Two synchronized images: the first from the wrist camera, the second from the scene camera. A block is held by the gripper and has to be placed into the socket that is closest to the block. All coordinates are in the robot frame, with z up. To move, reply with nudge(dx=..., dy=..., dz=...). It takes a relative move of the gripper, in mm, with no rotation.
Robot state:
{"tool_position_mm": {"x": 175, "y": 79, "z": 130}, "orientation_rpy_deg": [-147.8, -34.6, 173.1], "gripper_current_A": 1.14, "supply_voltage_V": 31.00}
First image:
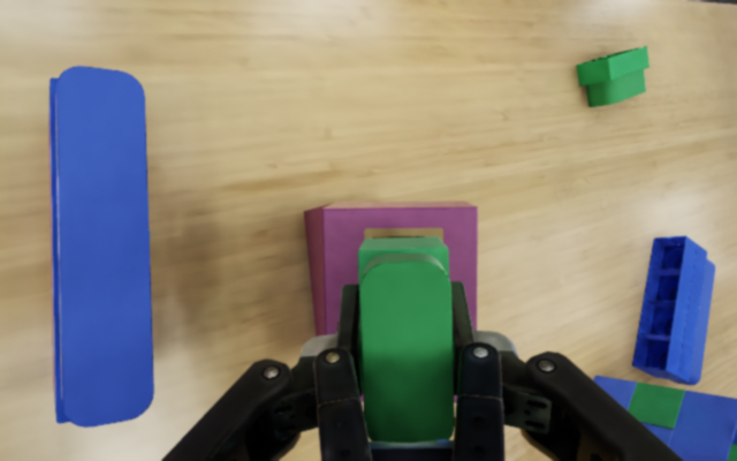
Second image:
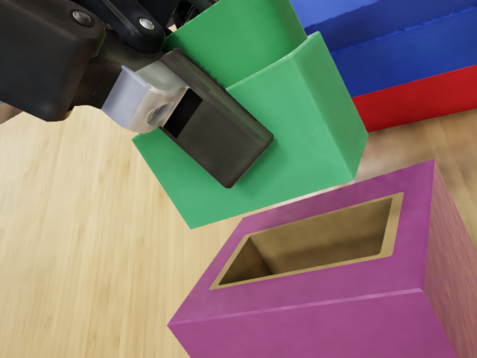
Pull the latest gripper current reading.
1.14 A
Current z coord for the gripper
130
